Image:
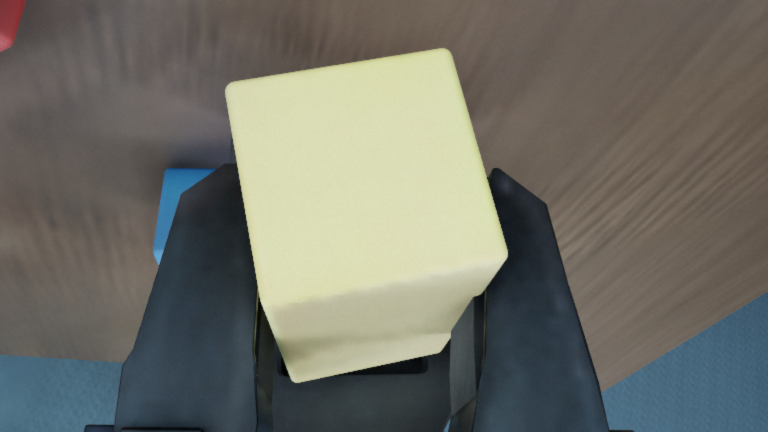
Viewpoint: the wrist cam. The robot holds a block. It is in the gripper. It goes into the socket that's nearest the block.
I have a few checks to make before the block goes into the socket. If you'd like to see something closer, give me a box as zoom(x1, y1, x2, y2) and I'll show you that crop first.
zoom(160, 112, 480, 432)
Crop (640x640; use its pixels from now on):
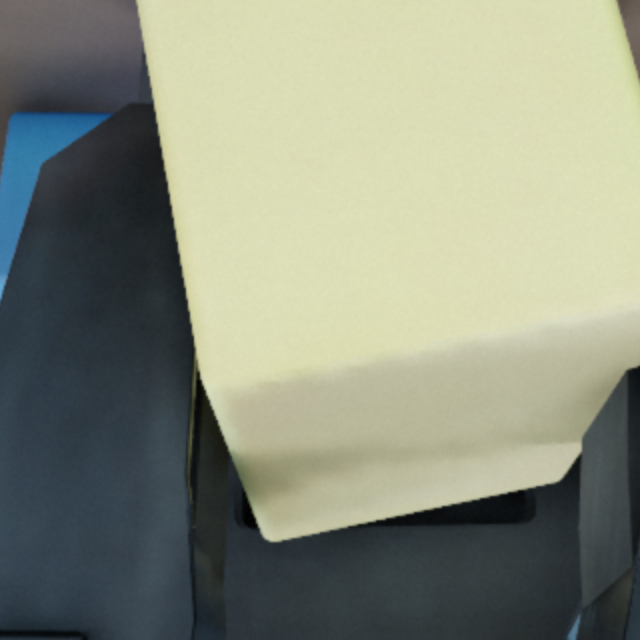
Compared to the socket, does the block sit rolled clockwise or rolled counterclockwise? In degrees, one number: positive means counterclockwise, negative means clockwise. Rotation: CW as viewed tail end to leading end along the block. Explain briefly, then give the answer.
Across its leading end, its midline runs from (236, 394) to (531, 336)
Matched to the socket, that would run from (234, 367) to (534, 362)
So it's rolled about 11° counterclockwise
Answer: 11
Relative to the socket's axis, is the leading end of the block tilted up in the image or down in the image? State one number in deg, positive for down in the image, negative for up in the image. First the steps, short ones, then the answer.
Leading end at (385, 365)
50 mm back along its center line: (400, 178)
If it were straight, that would be at (395, 284)
The difference has a component of 107.6 px up in the image
At about 14.9 px/mm, that's 107.6 / 14.9 = 7.2 mm
Its tail end leans asin(7.2 / 50) = 8° that way, so its leading end points down in the image
Answer: 8
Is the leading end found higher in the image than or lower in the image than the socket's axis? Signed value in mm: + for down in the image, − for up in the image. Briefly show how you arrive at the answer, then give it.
Leading end at (385, 365), socket at (384, 374)
Gap along the axis ≈ 5.3 mm
Pushed straight in, it lands at (385, 370)
Its miss has a component of 3.7 px up in the image
Scale that way ≈ 9.97 px/mm
Offset = 3.7 / 9.97 = 0.4 mm
Answer: -0.4
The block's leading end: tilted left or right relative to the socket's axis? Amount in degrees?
0 deg
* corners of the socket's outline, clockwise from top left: (235, 229), (526, 226), (536, 523), (233, 529)
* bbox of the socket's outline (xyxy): [233, 226, 536, 529]
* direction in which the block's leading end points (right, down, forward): [-0.06, 0.34, 0.94]
